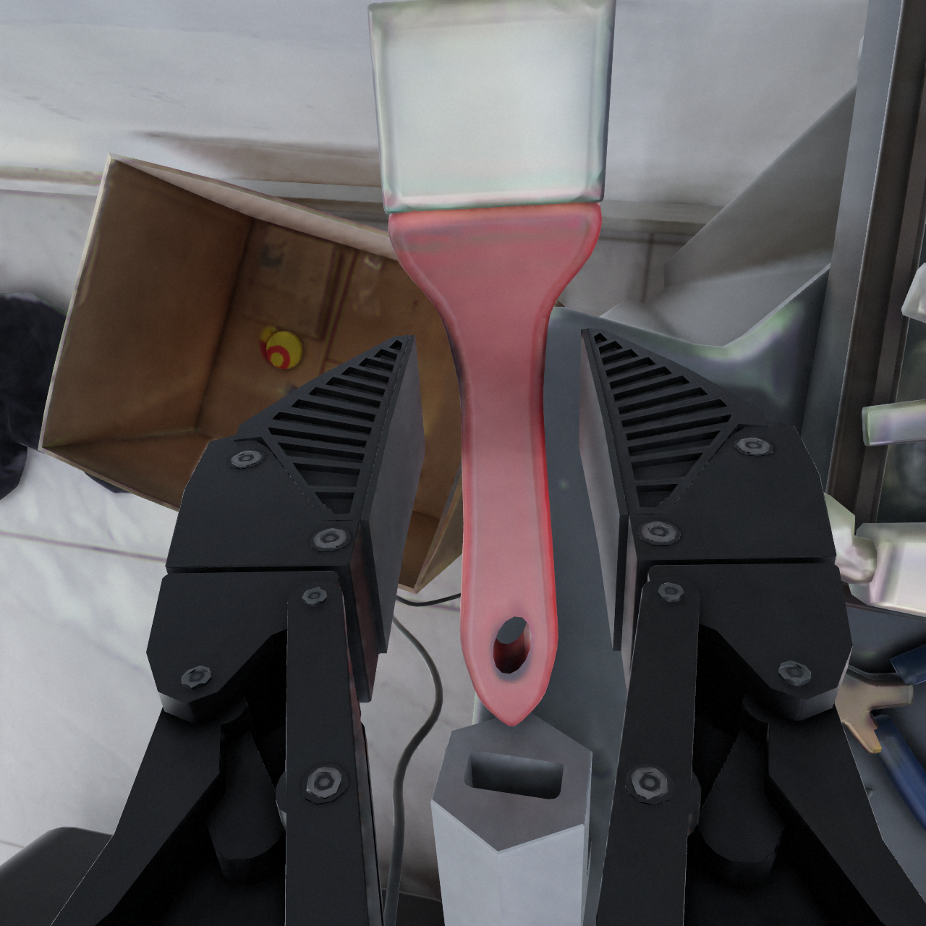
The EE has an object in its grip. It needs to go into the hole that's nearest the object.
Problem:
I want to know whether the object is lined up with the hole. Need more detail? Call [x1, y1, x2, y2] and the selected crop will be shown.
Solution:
[280, 440, 700, 860]
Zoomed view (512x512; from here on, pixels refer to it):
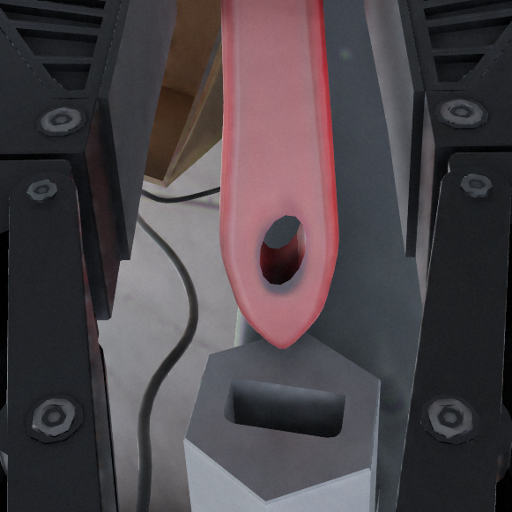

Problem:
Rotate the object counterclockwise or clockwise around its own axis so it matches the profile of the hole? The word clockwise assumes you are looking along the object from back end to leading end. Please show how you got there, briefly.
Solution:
Across its leading end, its midline runs from (269, 335) to (293, 334)
Matched to the hole, that would run from (270, 333) to (293, 336)
So it's rolled about 11° counterclockwise
So: Clockwise

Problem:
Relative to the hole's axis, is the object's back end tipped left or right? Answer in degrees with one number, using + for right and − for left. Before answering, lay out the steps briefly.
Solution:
Leading end at (281, 334)
50 mm back along its center line: (276, 156)
If it were straight, that would be at (276, 157)
The difference has a component of 0.5 px right
At about 5.15 px/mm, that's 0.5 / 5.15 = 0.1 mm
Its back end leans asin(0.1 / 50) = 0° that way
So: 0

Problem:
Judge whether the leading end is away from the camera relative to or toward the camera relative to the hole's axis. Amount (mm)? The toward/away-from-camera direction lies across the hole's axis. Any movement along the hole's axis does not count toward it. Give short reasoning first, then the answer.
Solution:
Leading end at (281, 334), hole at (284, 407)
Gap along the axis ≈ 9.5 mm
Pushed straight in, it lands at (282, 363)
Its miss has a component of 43.7 px away from the camera
Scale that way ≈ 3.76 px/mm
Offset = 43.7 / 3.76 = 11.6 mm
So: Away, 11.6 mm
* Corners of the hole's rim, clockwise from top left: (232, 377), (346, 394), (340, 440), (220, 421)
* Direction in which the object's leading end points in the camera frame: [0.05, 0.85, 0.52]
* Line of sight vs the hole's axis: 38°
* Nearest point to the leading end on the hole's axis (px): (283, 378)
